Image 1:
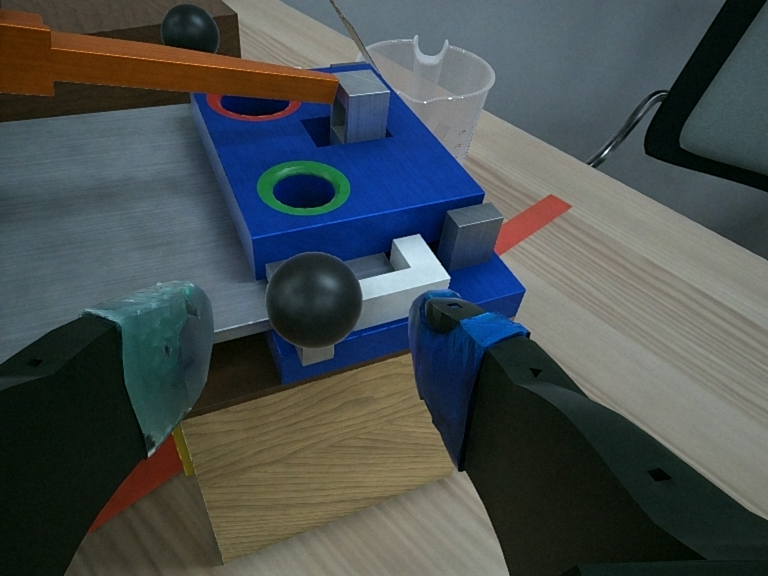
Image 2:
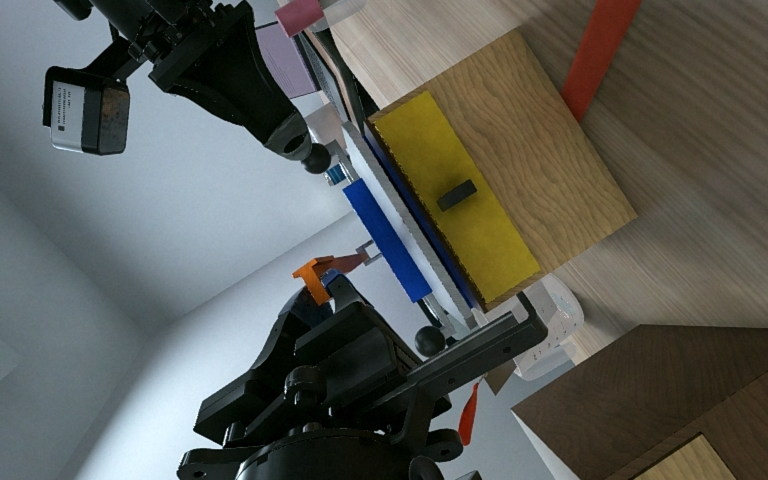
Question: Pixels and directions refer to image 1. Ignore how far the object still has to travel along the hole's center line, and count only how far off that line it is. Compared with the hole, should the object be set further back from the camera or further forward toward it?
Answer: Further back
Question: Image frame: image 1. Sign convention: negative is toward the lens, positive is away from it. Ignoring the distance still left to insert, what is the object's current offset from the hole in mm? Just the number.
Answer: -3.8
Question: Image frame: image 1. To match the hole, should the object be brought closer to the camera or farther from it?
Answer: Farther
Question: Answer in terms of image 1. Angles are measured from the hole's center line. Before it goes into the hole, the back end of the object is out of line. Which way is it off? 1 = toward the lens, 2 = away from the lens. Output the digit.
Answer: 1
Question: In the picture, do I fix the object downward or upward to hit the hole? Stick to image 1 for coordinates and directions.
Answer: Fix it downward in the picture.
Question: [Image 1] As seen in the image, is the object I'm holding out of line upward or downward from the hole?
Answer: upward
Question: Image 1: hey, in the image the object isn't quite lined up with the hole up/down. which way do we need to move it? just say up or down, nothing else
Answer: down
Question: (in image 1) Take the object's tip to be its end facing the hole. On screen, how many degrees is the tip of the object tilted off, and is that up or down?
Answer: 9°, down
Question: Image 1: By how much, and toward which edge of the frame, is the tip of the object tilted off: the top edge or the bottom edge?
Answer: 9° toward the bottom edge
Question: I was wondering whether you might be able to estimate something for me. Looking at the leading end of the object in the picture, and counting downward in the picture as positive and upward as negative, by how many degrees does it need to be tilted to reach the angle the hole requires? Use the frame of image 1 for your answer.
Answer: -9°
